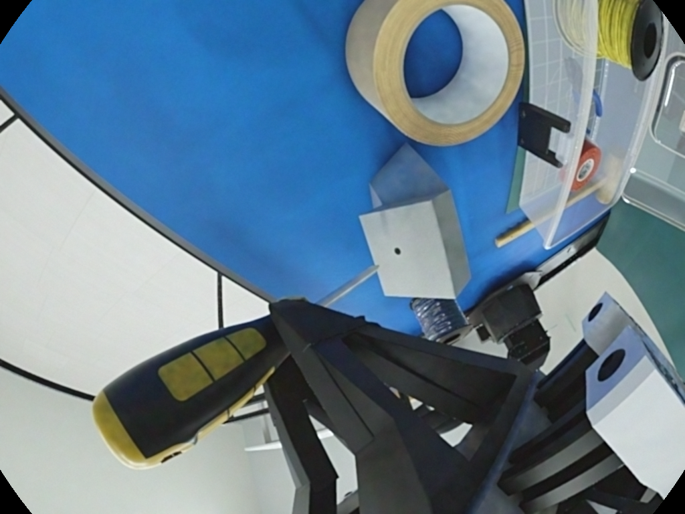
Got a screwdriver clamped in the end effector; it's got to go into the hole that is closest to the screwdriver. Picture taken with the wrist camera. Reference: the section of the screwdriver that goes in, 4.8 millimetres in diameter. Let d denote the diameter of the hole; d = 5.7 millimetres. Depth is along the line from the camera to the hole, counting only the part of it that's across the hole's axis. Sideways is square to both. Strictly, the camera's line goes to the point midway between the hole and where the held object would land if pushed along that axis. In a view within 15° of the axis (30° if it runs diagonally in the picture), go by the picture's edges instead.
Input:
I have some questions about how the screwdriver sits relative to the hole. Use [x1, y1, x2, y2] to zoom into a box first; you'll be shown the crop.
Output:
[340, 230, 440, 330]
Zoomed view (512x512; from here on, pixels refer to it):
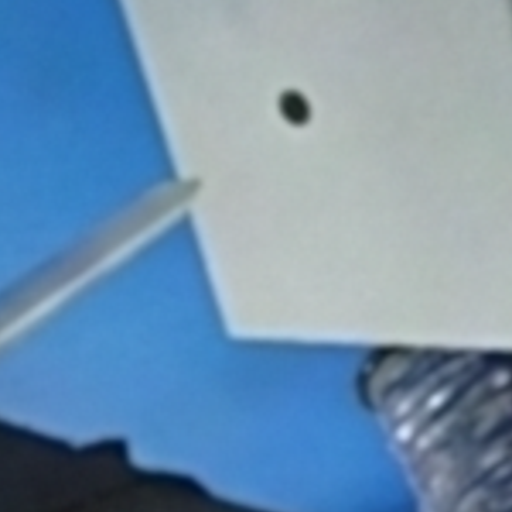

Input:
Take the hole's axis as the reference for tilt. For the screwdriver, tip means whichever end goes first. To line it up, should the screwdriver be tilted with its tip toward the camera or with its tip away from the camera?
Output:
Tilt it 18° with its tip toward the camera.

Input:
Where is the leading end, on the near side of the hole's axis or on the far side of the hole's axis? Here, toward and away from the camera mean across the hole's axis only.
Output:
far side

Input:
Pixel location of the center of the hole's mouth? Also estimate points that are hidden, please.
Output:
[294, 107]

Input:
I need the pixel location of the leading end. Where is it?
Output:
[198, 182]

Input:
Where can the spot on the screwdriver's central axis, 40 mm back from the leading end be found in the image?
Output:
[45, 289]

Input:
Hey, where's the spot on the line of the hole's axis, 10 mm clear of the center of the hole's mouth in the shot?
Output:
[252, 137]

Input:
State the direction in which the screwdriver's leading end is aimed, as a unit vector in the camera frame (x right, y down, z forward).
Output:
[0.50, -0.25, 0.83]

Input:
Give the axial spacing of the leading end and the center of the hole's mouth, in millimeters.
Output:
20 mm

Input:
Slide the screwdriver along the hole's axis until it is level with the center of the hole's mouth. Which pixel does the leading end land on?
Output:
[285, 120]

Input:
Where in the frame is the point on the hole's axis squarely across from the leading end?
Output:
[207, 168]
